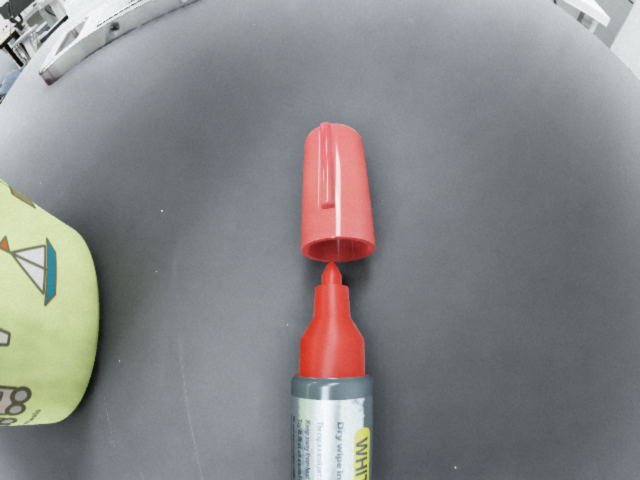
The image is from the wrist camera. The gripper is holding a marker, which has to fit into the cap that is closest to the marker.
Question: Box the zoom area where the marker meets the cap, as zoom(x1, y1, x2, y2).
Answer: zoom(250, 200, 440, 390)
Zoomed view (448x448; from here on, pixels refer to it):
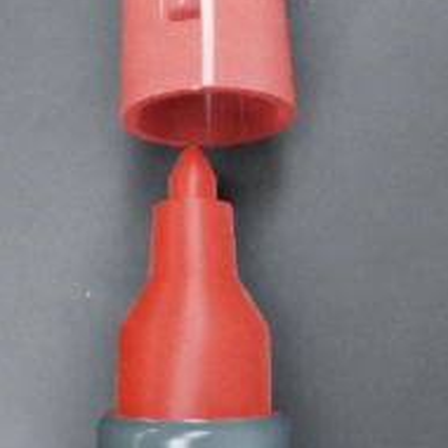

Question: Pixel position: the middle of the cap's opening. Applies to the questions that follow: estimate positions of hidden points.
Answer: (208, 121)

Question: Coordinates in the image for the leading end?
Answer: (192, 146)

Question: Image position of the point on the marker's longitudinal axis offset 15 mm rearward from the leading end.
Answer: (193, 295)

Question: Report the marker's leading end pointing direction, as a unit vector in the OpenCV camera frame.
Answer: [0.00, -0.93, 0.38]

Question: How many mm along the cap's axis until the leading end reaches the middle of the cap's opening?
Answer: 2.7 mm

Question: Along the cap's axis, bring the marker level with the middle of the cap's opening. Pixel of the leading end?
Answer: (191, 120)

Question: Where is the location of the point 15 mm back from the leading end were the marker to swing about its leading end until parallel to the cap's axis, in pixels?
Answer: (195, 295)

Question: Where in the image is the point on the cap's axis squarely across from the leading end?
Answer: (209, 146)

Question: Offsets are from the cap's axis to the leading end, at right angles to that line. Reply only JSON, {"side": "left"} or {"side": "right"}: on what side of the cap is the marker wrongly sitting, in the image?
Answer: {"side": "left"}

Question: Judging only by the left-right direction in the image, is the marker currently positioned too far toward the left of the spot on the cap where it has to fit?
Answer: Yes

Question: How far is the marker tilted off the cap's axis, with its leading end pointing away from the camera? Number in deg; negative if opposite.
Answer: 0
